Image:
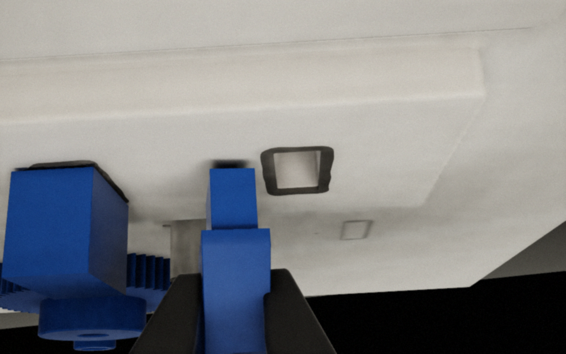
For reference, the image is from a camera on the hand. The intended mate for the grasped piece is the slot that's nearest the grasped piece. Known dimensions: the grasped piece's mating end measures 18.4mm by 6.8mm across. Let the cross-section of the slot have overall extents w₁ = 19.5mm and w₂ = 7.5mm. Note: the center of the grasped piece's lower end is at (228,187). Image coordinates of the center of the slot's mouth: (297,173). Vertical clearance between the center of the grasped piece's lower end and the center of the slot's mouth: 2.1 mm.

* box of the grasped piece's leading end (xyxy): [205, 168, 254, 204]
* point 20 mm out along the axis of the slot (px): (305,294)
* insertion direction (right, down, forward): [-0.05, -0.94, 0.33]
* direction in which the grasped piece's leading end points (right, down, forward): [-0.07, -0.94, 0.32]
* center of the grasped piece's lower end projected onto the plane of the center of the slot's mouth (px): (228,175)
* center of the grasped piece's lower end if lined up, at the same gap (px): (298,185)
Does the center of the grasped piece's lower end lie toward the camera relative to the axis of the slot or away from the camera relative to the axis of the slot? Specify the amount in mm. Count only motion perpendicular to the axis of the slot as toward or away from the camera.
toward, 0.3 mm
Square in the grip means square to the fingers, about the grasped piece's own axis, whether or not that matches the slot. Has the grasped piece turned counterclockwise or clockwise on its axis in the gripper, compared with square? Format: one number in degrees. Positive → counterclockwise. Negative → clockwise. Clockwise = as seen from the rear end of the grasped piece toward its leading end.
-8.6
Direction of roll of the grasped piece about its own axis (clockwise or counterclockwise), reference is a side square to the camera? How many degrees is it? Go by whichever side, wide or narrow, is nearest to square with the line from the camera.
clockwise, 4.5°
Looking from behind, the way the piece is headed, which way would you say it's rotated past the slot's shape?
Clockwise.
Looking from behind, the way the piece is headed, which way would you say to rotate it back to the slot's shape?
Counterclockwise.
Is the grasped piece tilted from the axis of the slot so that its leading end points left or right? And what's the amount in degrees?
left, 1.0°
